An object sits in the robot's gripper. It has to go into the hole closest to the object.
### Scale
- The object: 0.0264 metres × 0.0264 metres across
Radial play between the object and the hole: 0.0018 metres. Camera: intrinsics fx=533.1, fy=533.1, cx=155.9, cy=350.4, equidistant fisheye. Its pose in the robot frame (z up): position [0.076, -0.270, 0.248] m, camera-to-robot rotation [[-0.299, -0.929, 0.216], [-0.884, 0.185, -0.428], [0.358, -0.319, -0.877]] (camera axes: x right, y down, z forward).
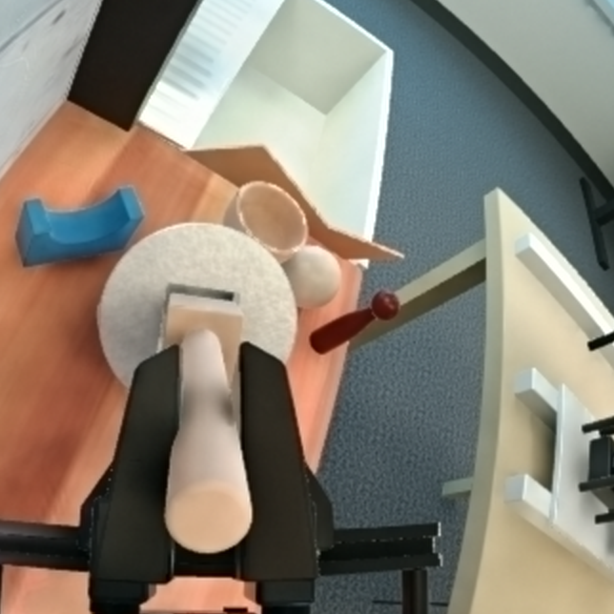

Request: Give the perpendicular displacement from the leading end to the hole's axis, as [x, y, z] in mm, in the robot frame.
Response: [1.5, -0.2, 1.0]

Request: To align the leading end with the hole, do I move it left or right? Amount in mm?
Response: 0.1 mm right

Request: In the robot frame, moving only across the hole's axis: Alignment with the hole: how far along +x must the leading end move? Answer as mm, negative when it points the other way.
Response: 1.5

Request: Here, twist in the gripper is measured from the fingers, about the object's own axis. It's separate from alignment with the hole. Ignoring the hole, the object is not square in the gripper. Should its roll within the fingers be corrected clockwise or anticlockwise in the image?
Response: Anticlockwise

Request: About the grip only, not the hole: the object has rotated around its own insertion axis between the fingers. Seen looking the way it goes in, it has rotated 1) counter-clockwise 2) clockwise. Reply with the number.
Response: 2

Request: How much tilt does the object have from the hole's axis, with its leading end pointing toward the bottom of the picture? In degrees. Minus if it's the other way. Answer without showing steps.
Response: 1

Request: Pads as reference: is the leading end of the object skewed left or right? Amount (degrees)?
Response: 1° left

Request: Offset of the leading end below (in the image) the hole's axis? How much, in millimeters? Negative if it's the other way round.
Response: 1.8

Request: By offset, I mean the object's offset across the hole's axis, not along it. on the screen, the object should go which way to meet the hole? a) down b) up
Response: b

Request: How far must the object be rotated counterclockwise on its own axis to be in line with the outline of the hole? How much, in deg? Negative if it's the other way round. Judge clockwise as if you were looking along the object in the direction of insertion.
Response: 0

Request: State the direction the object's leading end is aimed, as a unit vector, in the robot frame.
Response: [0.41, -0.50, -0.76]

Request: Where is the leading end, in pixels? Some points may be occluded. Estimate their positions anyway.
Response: [198, 329]

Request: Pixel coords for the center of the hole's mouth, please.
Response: [198, 324]

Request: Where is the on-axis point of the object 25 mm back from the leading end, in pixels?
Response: [200, 342]

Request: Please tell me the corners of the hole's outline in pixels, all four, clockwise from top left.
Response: [166, 282], [240, 293], [229, 364], [156, 354]

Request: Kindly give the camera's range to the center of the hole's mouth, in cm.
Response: 21.6 cm

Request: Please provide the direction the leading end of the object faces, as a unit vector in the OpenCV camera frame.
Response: [0.05, -0.23, 0.97]

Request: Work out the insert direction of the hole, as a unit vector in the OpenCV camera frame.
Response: [0.05, -0.24, 0.97]

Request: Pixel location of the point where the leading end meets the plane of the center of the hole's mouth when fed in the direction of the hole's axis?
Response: [198, 328]

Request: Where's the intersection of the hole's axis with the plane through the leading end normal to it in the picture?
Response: [198, 324]

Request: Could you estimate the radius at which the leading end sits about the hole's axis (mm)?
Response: 1.8
